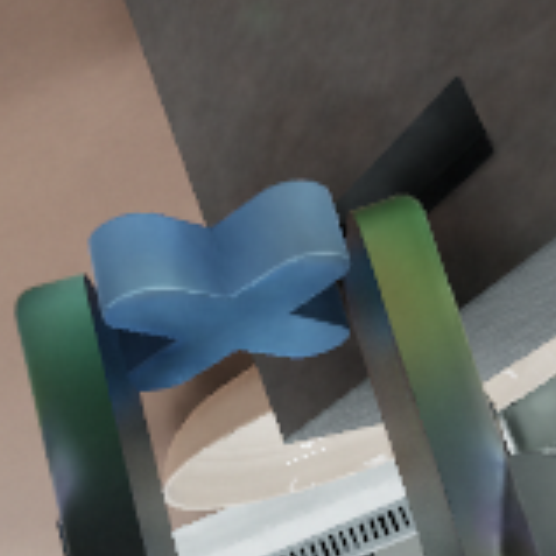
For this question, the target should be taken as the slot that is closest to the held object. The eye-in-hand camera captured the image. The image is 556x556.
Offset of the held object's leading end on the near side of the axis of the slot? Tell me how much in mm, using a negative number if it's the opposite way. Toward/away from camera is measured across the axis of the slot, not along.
-1.4
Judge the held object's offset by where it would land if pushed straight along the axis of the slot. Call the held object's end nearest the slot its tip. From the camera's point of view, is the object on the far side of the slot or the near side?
The far side
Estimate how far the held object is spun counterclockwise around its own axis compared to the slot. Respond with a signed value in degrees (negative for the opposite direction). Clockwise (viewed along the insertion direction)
-1
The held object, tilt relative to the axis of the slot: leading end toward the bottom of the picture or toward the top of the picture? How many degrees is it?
Down, 12°
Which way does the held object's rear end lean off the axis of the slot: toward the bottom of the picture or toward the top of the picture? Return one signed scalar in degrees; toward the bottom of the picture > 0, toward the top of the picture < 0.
-12
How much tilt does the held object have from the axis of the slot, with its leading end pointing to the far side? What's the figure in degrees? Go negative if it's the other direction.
+9
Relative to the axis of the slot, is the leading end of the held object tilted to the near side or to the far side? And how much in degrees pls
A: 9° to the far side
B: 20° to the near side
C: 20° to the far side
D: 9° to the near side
A
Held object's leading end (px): [330, 314]
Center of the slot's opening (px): [395, 192]
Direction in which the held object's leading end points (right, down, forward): [0.68, 0.09, 0.73]
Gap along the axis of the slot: 9.5 mm
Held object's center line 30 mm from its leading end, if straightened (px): [74, 343]
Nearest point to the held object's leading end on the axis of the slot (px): [329, 193]
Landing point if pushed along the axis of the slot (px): [393, 307]
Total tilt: 15°
